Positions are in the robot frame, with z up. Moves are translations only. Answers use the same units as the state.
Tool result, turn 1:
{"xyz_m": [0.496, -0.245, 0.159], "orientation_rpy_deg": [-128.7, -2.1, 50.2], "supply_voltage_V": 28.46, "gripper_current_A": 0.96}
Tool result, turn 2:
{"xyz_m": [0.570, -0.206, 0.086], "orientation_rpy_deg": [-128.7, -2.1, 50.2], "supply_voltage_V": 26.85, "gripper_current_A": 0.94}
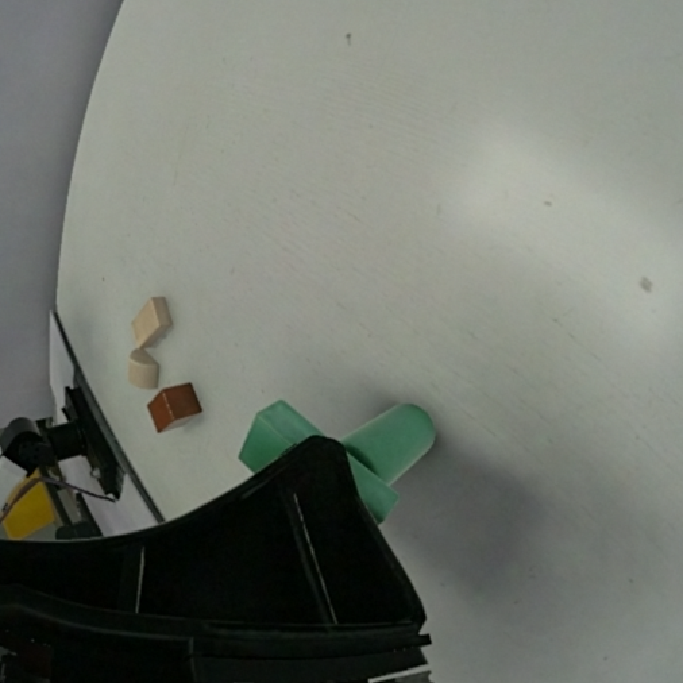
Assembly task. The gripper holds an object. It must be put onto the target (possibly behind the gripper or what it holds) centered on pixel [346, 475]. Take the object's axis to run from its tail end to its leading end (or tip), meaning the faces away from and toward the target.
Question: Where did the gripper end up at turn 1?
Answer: [0.496, -0.245, 0.159]
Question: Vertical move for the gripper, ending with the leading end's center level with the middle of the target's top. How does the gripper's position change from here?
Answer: [0.000, 0.000, -0.010]
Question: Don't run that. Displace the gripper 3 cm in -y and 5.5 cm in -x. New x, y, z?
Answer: [0.515, -0.236, 0.086]
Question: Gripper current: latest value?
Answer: 0.94 A
